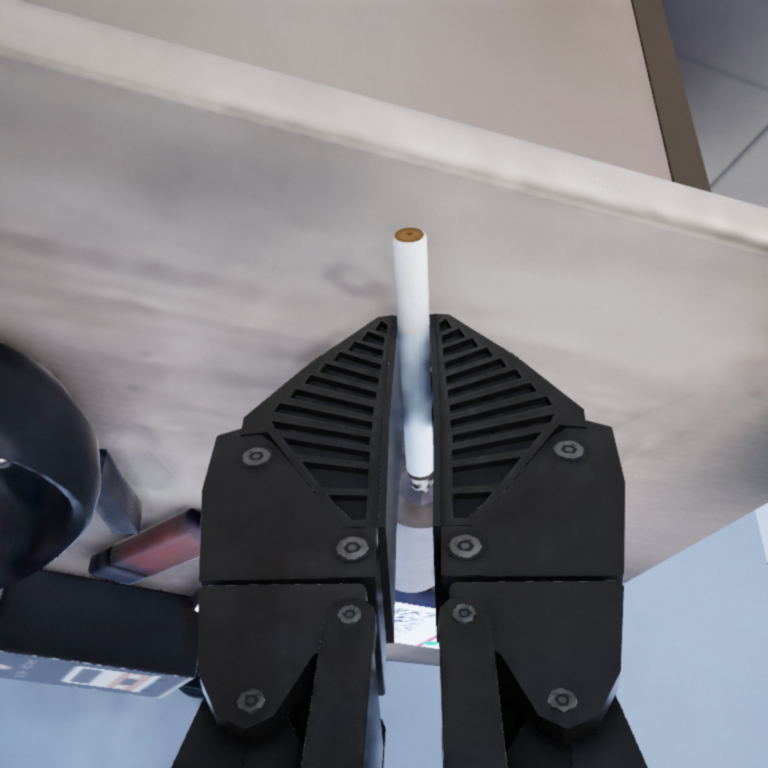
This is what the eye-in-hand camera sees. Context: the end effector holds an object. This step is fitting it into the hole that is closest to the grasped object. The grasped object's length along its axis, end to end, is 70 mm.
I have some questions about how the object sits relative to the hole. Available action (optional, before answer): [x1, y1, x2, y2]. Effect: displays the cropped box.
[330, 390, 520, 580]
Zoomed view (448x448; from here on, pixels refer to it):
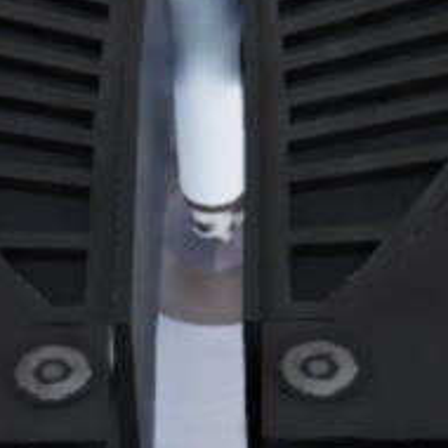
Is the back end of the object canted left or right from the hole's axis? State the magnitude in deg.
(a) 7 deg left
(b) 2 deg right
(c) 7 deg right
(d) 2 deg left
a
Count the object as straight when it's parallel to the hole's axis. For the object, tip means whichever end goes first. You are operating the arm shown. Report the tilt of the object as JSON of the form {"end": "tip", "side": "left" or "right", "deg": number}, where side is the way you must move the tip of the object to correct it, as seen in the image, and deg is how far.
{"end": "tip", "side": "left", "deg": 7}
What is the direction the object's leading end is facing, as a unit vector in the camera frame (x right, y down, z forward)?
[0.06, 0.77, 0.64]
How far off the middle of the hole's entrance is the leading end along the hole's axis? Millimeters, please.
2.5 mm
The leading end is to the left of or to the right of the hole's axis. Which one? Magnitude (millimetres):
0.6 mm right
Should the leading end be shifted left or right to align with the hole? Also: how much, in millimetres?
0.6 mm left
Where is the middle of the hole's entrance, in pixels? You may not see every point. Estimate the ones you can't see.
(210, 223)
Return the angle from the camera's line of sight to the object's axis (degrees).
43
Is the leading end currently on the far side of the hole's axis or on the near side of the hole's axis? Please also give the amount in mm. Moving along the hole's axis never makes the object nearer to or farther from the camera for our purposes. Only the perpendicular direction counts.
2.0 mm to the near side
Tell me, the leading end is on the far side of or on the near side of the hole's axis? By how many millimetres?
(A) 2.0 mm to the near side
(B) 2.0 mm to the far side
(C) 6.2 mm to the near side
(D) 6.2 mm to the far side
A
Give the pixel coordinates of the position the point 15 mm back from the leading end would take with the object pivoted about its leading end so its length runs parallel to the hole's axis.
(223, 164)
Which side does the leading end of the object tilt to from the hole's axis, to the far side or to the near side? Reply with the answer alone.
Near side
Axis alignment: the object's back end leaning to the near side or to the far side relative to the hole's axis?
Far side
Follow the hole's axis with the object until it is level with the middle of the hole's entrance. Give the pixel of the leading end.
(213, 241)
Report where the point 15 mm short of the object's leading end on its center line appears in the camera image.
(210, 126)
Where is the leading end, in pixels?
(215, 231)
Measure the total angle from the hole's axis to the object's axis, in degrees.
18
